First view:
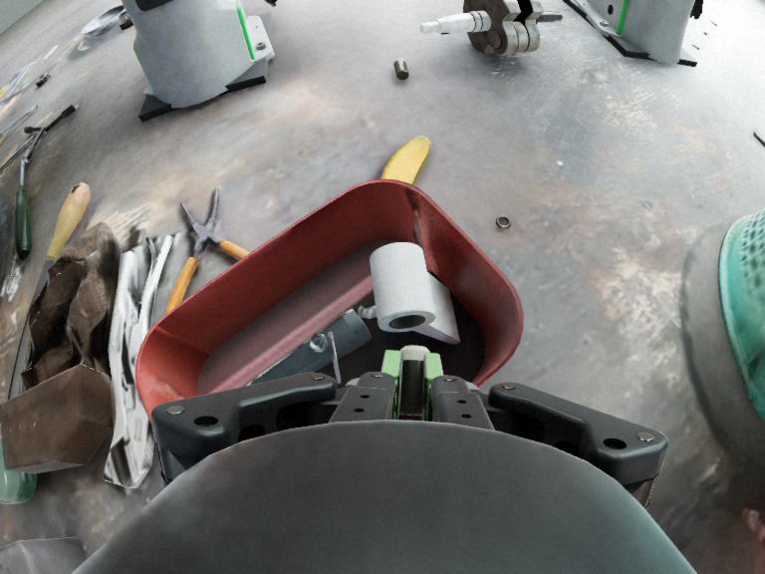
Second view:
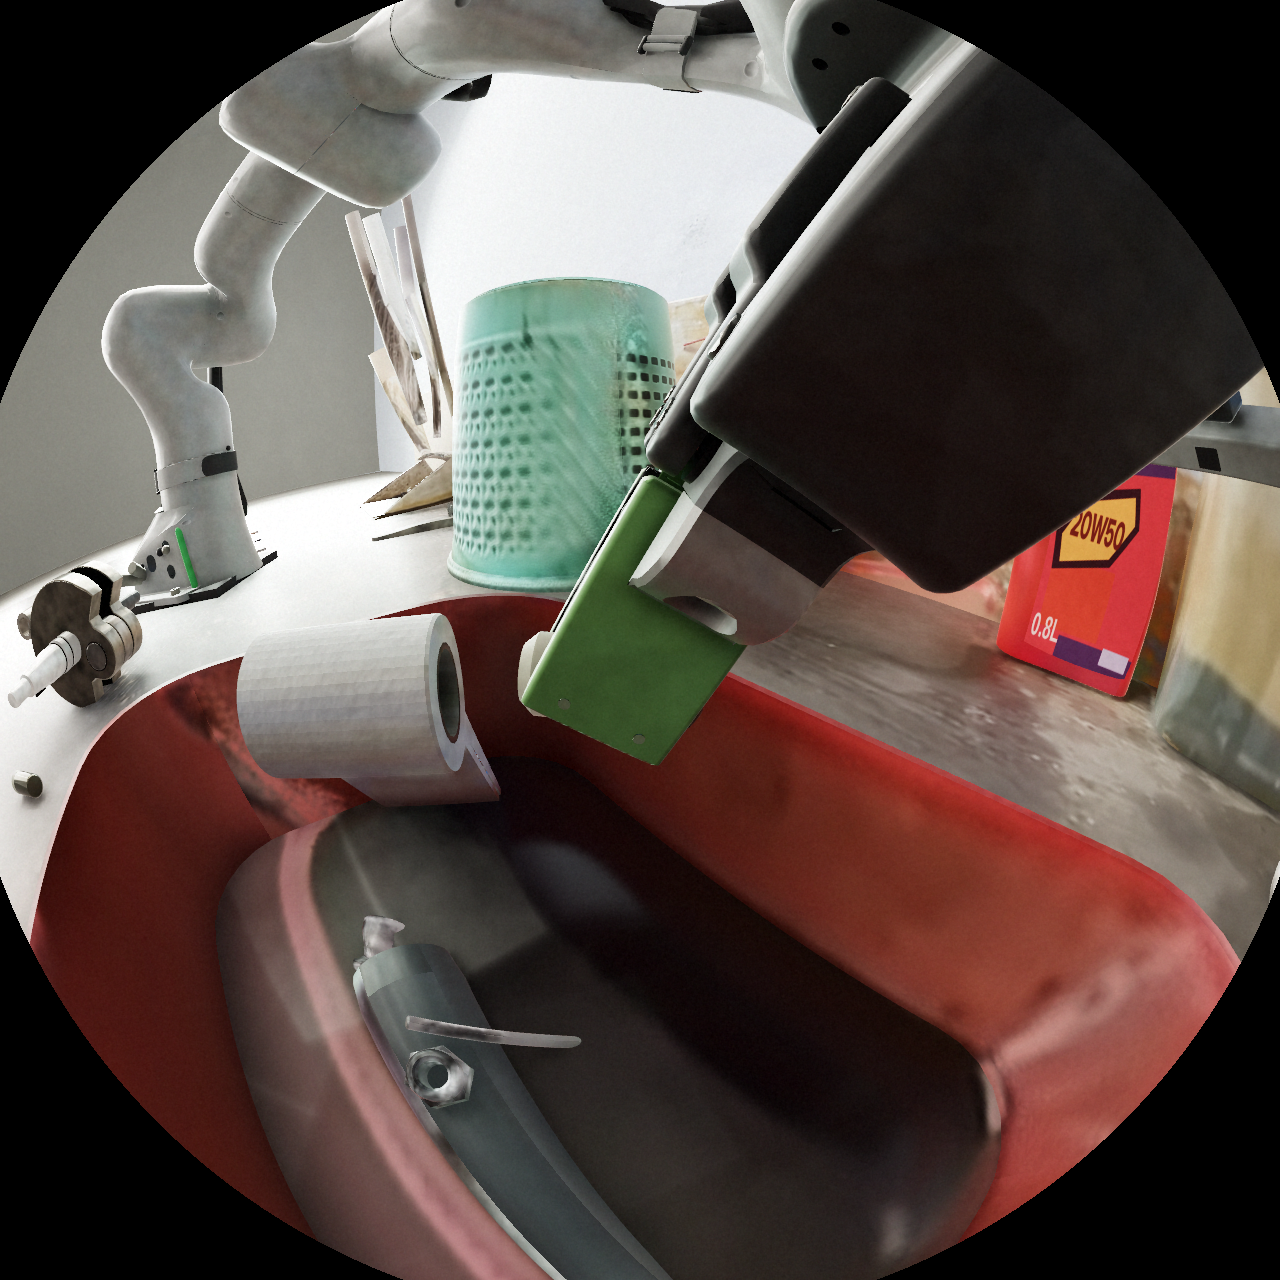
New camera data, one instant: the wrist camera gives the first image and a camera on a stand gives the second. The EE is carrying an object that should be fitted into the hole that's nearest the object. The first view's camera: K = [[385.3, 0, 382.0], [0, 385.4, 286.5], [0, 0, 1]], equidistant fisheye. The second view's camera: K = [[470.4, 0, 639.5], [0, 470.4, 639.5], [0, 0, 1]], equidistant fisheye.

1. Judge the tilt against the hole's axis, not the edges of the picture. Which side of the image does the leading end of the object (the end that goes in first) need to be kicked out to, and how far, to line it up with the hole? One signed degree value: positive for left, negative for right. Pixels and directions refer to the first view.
12°

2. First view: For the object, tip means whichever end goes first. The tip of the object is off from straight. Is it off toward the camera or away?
toward

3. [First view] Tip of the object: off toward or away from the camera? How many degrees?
Toward, 5°

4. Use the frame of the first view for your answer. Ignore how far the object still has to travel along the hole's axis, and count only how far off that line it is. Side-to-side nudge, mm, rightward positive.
-1.7 mm

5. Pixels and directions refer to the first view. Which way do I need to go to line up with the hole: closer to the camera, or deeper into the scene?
Deeper into the scene.

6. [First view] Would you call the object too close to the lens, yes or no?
Yes

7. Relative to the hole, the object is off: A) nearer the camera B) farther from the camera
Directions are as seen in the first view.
A
